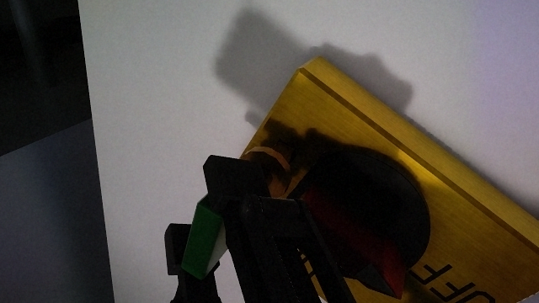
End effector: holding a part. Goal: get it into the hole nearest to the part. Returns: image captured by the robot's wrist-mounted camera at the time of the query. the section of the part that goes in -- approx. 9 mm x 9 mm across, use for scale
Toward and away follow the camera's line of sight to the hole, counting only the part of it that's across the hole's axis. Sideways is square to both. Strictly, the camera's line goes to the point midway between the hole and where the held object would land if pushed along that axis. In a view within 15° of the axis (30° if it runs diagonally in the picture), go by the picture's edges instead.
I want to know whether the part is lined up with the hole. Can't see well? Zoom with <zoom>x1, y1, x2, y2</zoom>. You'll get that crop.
<zoom>230, 90, 330, 190</zoom>
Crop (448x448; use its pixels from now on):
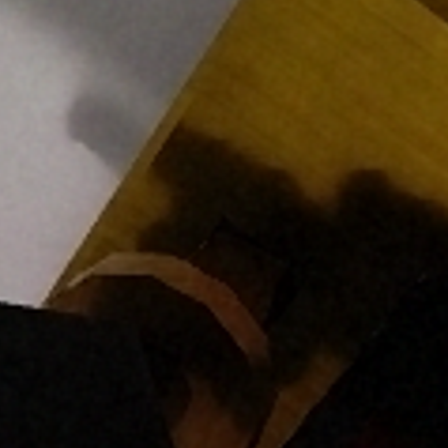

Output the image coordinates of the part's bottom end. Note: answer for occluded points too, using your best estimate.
(246, 271)

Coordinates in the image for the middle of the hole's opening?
(238, 284)

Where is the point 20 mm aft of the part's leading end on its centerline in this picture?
(172, 353)

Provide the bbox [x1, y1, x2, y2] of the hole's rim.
[179, 222, 300, 343]

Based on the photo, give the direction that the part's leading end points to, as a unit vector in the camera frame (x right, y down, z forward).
[0.41, -0.41, 0.81]

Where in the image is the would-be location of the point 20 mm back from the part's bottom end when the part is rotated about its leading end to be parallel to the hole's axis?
(172, 352)

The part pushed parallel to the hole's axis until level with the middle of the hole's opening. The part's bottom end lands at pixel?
(252, 265)

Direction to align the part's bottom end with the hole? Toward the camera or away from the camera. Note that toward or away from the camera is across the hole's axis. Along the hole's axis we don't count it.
away

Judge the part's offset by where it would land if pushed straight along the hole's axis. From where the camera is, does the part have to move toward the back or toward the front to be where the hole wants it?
back

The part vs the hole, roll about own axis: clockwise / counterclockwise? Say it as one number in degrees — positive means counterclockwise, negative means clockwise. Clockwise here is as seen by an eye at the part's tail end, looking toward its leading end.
13
